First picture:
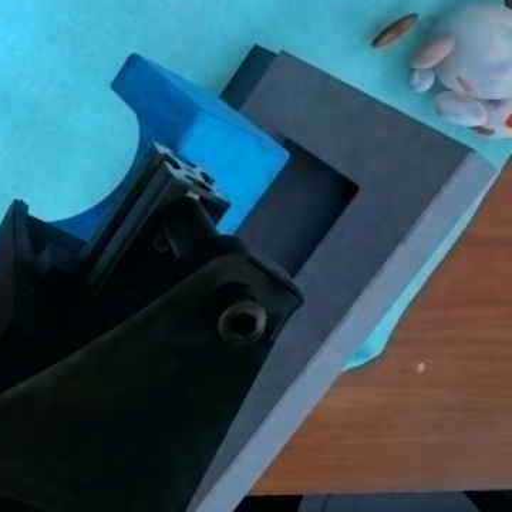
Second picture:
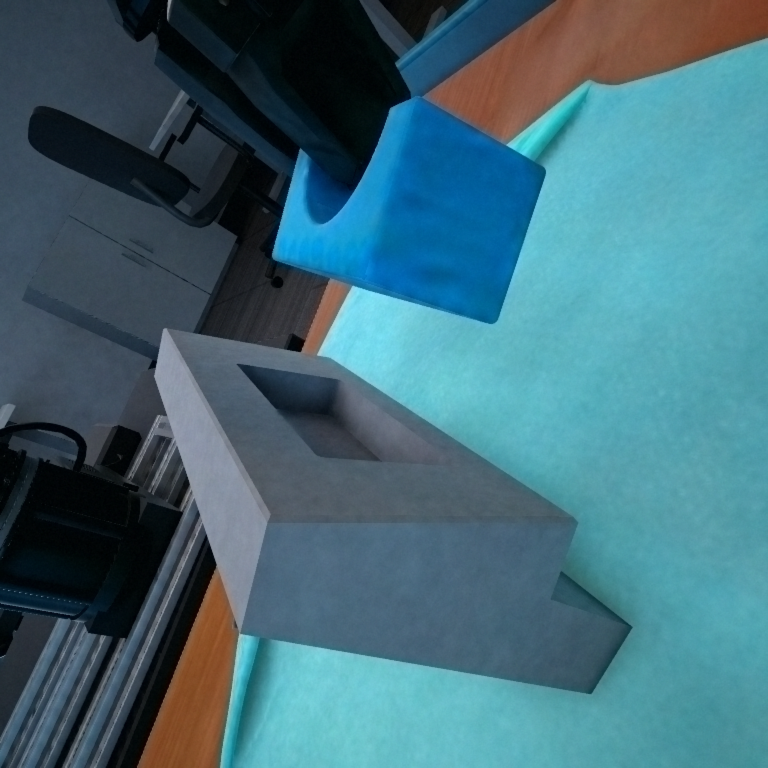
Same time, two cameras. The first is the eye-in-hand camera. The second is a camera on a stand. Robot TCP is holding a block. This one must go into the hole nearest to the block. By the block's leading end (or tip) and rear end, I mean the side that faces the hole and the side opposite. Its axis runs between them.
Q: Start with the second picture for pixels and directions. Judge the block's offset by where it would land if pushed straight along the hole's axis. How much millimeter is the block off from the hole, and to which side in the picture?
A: 0.6 mm to the right

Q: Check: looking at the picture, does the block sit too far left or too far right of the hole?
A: Too far right

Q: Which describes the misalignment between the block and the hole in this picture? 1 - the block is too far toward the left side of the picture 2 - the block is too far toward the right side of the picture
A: 2

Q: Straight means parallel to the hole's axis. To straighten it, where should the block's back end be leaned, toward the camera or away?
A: It should be leaned toward the camera.

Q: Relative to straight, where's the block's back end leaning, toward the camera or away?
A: It's leaning away from the camera.

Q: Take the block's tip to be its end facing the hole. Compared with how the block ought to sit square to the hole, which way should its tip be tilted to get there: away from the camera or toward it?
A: Away from the camera

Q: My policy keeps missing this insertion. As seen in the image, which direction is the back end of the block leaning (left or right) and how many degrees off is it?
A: Right, 2.2 degrees

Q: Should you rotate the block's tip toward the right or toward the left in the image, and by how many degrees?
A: Toward the right, 2.2°
